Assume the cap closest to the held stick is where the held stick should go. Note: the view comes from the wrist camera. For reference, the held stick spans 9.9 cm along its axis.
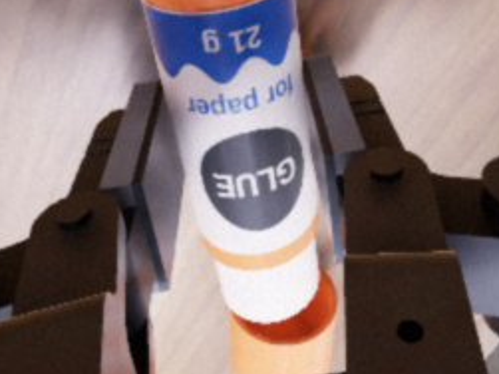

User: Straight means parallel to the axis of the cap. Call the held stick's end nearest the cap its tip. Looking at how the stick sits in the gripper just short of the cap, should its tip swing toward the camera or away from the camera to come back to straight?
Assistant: Its tip should swing 3° toward the camera.
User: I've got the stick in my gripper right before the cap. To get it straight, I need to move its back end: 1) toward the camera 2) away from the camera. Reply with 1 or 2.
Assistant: 2
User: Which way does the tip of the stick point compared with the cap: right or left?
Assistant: Right
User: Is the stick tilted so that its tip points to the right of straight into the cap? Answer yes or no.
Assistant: yes
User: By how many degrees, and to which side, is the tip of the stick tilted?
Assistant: 8° to the right
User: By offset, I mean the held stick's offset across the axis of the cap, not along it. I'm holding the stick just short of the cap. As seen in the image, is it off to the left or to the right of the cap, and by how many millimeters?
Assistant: To the left, 3.6 mm
